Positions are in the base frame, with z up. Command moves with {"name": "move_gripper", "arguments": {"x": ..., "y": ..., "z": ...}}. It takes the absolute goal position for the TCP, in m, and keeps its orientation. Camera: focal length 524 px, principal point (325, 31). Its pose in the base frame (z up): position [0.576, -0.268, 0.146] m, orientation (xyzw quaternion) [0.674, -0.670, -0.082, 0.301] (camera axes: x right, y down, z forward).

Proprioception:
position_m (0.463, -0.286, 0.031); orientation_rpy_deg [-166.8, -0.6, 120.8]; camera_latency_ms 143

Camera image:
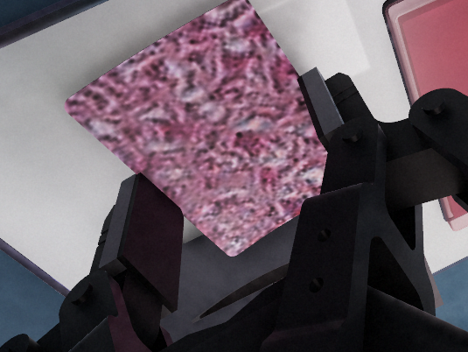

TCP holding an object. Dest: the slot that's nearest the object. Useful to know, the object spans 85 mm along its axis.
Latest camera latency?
143 ms

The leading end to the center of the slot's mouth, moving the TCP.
{"name": "move_gripper", "arguments": {"x": 0.441, "y": -0.276, "z": 0.037}}
